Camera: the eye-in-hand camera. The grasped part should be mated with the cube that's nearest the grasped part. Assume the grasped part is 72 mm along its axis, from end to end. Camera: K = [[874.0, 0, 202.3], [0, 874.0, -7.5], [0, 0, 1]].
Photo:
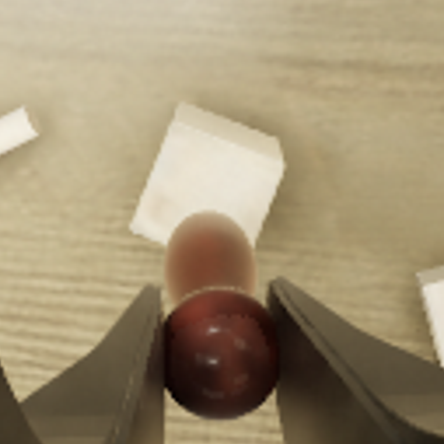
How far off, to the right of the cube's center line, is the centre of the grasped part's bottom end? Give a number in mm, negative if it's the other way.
0.9
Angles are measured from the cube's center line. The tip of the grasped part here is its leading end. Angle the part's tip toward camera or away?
toward
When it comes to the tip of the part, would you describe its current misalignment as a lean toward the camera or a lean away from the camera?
Away
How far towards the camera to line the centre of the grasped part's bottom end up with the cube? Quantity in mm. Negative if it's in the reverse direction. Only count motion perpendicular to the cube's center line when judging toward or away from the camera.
6.3
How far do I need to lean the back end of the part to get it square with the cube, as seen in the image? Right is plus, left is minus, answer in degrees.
-3°
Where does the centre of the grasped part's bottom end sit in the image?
[208, 250]
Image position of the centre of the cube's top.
[207, 199]
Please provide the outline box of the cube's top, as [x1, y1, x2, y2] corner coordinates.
[128, 120, 286, 277]
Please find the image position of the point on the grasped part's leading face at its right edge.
[248, 252]
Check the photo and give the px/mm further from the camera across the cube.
4.1
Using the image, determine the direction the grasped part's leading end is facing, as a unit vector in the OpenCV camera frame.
[-0.03, 0.05, 1.00]
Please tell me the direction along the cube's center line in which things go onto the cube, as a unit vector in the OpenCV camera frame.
[0.03, -0.05, 1.00]
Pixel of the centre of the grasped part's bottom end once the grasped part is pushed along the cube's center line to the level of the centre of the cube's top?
[209, 225]
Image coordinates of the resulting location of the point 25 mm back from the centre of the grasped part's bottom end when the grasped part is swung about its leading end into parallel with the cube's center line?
[205, 295]
